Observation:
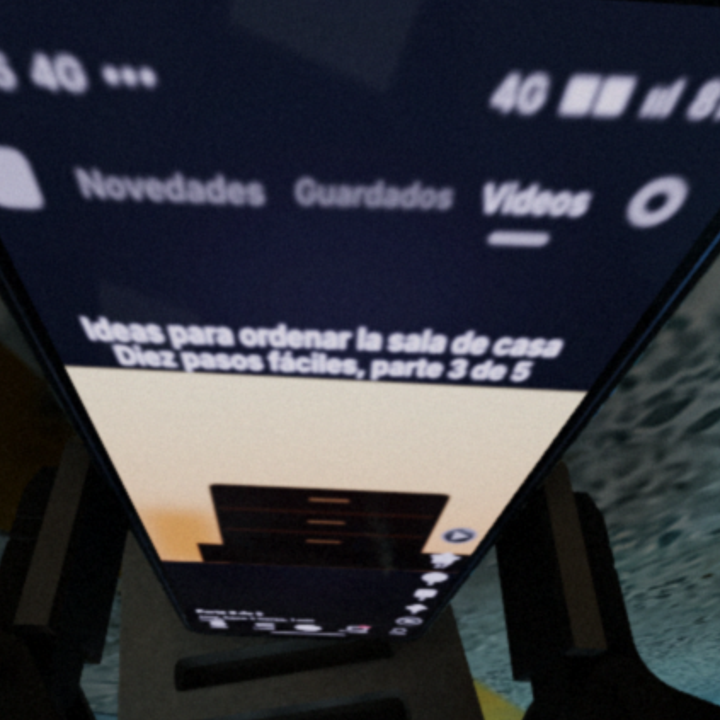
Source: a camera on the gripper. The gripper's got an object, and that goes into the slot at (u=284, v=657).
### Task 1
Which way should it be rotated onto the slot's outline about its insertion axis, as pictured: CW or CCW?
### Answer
CCW
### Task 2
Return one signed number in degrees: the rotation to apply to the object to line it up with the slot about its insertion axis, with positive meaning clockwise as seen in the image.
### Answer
-10
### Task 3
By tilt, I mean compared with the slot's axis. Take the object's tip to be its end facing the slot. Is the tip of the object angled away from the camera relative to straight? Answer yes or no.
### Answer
yes
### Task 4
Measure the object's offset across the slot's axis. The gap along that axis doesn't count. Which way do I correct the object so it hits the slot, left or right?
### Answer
left
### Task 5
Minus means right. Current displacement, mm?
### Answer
-9 mm
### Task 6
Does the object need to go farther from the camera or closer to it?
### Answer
Closer to the camera, by 4 mm.
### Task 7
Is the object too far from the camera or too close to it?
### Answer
Too far from the camera, by 4 mm.
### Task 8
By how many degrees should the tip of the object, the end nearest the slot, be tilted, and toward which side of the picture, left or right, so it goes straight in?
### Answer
5° to the right
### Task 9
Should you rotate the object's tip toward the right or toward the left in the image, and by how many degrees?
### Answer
Toward the right, 5°
